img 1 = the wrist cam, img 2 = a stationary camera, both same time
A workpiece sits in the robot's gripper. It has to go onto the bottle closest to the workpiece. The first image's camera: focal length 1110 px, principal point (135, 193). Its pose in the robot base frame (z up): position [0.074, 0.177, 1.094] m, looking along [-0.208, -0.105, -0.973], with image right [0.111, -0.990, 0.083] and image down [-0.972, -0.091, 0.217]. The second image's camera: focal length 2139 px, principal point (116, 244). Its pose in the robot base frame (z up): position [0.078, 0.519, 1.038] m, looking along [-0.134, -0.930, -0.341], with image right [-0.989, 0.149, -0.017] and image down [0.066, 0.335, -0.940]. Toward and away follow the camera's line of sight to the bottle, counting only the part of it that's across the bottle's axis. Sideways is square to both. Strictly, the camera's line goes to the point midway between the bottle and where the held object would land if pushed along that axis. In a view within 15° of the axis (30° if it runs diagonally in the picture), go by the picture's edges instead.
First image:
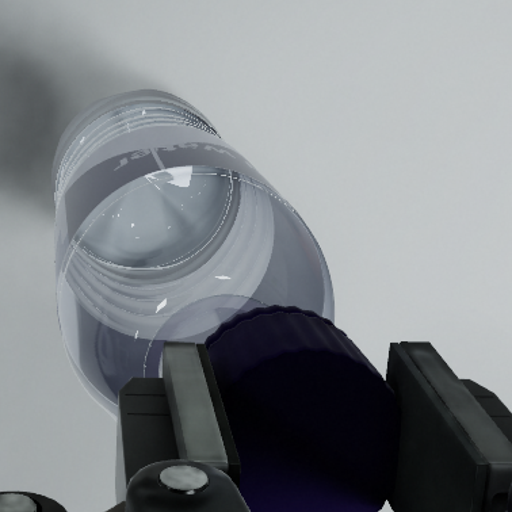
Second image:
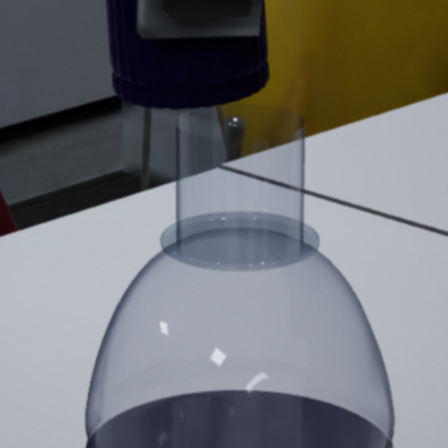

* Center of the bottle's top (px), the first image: (224, 373)
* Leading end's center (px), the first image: (275, 392)
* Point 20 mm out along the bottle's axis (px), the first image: (243, 416)
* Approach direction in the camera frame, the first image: [-0.08, -0.22, 0.97]
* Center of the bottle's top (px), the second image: (239, 236)
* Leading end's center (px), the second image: (191, 85)
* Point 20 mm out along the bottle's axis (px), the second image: (240, 138)
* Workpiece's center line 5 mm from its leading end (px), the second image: (189, 60)
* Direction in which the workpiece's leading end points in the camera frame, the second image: [0.08, 0.92, 0.38]
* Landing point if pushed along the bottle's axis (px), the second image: (192, 236)
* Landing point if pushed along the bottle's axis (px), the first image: (242, 329)

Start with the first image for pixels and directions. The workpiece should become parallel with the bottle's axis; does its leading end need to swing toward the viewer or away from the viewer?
Toward

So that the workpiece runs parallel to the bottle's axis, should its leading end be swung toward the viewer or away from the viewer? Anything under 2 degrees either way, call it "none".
Toward

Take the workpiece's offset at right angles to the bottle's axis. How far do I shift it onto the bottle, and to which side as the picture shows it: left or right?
6.6 mm to the left

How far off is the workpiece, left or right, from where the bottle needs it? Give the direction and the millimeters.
6.6 mm right

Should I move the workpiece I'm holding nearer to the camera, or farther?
I should move it farther.

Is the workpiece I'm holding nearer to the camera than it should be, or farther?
It's nearer than it should be.
